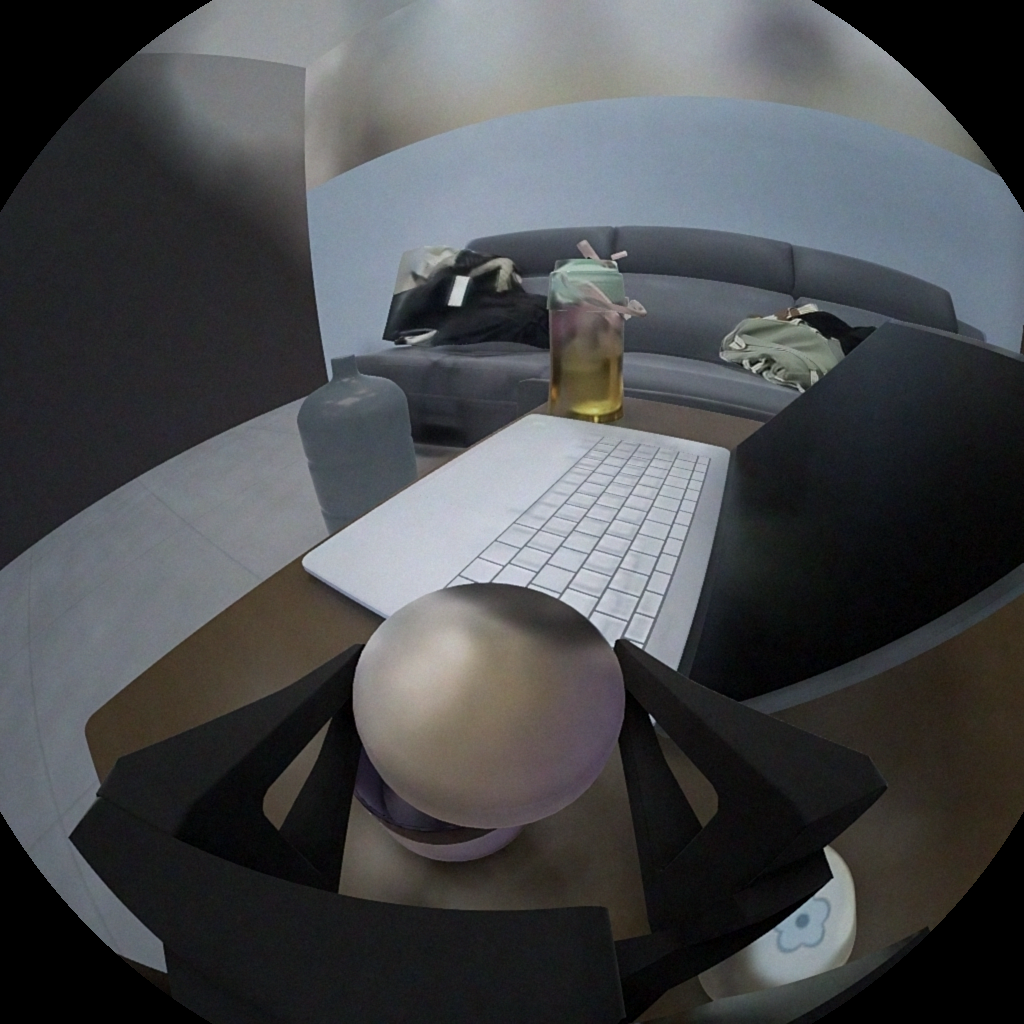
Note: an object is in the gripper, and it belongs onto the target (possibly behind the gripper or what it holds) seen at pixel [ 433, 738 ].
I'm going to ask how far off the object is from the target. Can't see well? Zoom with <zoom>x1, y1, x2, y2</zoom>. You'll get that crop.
<zoom>250, 480, 720, 950</zoom>
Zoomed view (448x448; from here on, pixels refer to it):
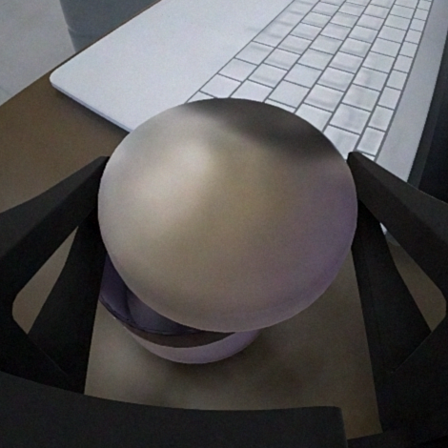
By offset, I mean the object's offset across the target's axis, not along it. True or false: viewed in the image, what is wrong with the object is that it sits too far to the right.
True
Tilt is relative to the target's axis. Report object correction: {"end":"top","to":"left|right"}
{"end":"top","to":"left"}
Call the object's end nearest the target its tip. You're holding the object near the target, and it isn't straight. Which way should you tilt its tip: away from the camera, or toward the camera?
toward
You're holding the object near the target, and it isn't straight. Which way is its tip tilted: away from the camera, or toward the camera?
away
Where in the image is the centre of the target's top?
x=174, y=246
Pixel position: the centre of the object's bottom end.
x=227, y=215
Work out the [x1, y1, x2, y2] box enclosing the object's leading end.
[106, 126, 348, 331]
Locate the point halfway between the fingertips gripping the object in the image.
x=228, y=173
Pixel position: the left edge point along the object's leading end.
x=107, y=239
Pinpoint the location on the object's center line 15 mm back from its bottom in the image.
x=227, y=188
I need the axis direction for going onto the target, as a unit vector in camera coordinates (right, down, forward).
[0.05, 0.85, 0.52]
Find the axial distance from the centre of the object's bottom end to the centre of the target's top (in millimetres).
19.2 mm
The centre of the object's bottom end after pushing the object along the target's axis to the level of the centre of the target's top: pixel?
x=232, y=244
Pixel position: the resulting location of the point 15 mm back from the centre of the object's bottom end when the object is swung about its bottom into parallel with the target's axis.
x=222, y=185
